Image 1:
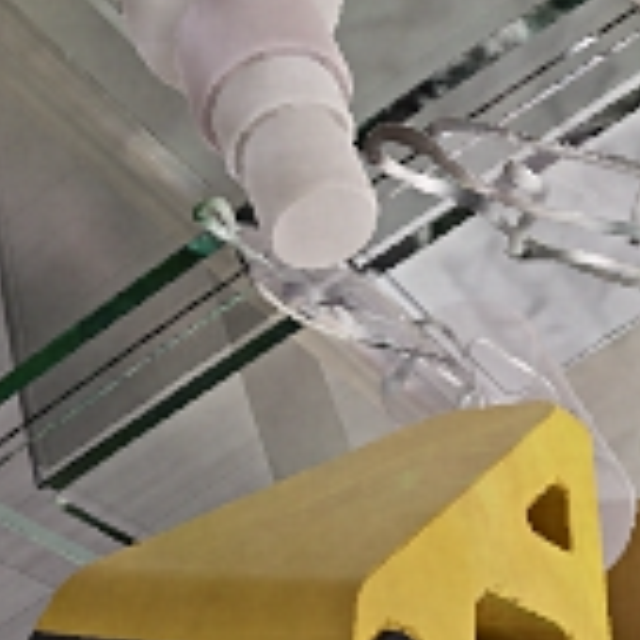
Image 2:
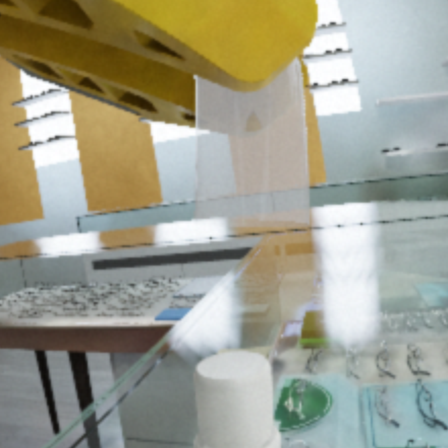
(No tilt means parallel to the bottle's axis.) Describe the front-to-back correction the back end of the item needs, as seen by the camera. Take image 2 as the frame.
Leaning toward the camera

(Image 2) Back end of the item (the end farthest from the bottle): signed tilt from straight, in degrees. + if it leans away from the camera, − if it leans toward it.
9.6°

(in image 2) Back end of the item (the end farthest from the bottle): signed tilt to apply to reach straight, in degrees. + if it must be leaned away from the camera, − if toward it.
-9.6°

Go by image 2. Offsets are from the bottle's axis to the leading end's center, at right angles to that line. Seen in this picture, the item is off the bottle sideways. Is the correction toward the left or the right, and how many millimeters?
Toward the left, 5 mm

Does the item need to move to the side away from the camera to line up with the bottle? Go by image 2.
Yes

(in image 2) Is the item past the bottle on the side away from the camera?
No

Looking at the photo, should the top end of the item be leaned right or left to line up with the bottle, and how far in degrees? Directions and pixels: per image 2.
Left, 8.3°

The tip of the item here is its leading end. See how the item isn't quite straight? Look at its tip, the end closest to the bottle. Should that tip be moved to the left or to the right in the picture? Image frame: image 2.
Right
